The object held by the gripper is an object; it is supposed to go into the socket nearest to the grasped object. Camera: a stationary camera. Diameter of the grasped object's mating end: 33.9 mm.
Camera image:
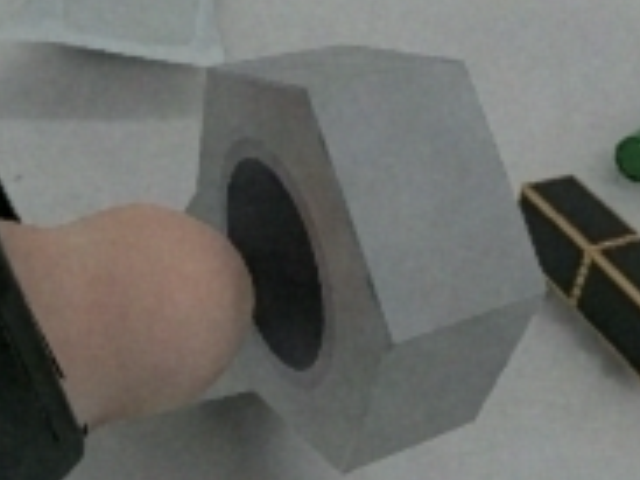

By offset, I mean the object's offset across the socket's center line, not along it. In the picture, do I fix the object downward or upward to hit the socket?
Fix it upward in the picture.

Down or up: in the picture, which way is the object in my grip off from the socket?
down

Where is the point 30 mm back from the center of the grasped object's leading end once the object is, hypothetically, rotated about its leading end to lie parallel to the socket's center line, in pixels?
(78, 328)

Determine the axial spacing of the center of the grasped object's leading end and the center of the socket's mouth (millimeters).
3.8 mm

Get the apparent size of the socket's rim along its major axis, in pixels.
220 px

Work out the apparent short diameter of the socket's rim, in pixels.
81 px

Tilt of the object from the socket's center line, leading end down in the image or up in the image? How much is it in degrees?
Down, 1°

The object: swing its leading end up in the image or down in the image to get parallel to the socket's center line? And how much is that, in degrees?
Up, 1°

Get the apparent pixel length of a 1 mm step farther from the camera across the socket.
2.2

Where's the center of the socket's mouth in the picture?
(270, 265)

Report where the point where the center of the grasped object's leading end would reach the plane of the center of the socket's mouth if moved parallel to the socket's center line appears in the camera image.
(269, 273)
